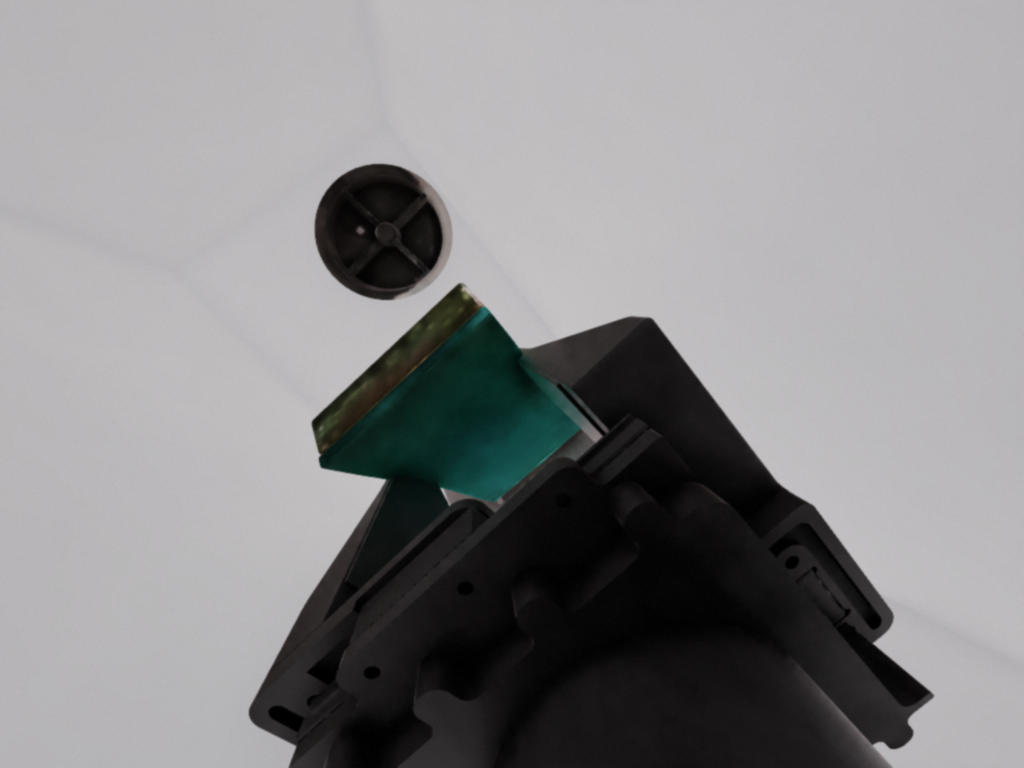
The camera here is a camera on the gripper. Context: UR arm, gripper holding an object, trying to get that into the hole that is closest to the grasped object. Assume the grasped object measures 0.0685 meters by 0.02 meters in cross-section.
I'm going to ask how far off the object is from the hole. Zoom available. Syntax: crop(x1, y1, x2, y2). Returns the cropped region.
crop(280, 240, 630, 590)
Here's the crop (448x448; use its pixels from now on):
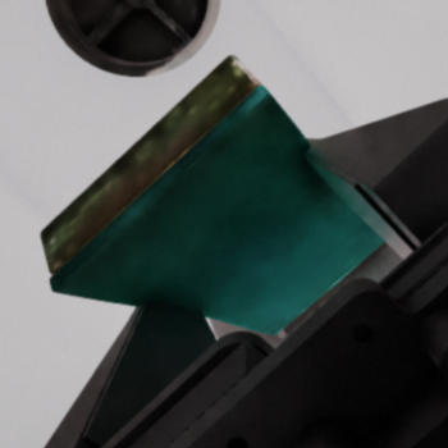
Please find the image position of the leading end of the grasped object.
(321, 269)
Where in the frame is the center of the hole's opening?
(323, 270)
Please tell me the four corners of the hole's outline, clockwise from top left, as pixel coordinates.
(253, 301), (364, 202), (396, 236), (281, 339)
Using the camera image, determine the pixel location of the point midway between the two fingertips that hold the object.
(241, 215)
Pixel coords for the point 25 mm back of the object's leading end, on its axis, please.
(297, 256)
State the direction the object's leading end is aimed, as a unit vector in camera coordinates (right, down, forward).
[0.43, 0.38, 0.82]
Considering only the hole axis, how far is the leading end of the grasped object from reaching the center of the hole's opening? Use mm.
Unclear from nearly end-on: probably 0 to 18 mm. A side view would help.
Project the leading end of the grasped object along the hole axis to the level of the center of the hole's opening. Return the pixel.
(322, 269)
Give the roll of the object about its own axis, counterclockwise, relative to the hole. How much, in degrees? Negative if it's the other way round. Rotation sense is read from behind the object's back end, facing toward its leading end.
-1
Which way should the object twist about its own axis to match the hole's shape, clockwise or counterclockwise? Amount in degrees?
1 deg counterclockwise
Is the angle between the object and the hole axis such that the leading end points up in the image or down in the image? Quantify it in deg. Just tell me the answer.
11 deg down
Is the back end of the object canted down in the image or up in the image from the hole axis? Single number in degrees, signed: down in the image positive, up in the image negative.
-11
